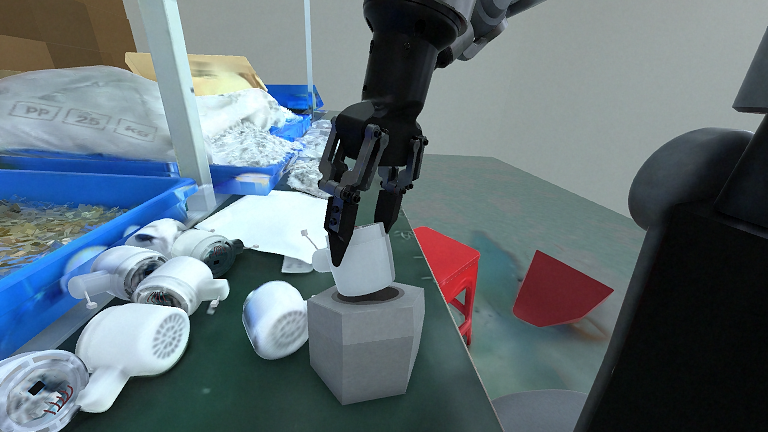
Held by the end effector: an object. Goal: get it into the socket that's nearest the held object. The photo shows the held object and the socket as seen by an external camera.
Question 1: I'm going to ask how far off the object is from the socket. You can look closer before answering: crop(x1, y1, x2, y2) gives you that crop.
crop(320, 200, 430, 310)
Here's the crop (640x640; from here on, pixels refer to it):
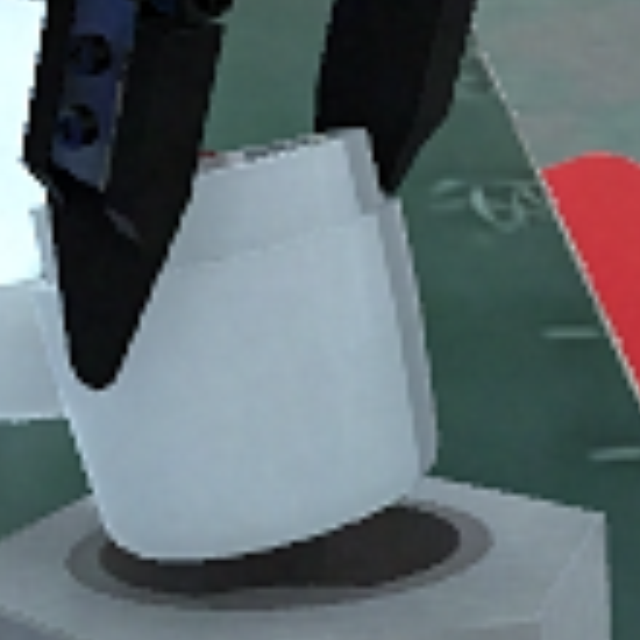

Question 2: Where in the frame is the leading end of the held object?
[278, 503]

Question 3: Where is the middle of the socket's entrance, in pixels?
[280, 543]

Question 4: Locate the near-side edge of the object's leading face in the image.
[281, 551]

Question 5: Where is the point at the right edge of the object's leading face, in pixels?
[433, 464]

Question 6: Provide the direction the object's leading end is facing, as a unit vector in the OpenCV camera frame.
[0.23, 0.97, 0.03]

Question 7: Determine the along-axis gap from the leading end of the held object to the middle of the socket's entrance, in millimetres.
6.4

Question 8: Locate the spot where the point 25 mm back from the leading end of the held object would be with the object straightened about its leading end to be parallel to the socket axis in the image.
[273, 347]

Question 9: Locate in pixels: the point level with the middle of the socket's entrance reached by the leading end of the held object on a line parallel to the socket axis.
[280, 543]

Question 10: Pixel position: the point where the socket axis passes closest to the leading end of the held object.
[279, 503]

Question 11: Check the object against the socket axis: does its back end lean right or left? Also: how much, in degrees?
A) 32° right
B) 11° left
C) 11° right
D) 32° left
B

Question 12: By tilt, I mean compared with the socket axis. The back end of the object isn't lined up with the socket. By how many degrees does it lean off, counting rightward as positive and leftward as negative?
-11°

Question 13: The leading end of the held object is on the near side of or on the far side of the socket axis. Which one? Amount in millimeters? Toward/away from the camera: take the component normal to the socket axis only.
Hard to tell from this view: probably between 5.0 mm to the near side and 10.0 mm to the far side. A closer look or another angle would help.
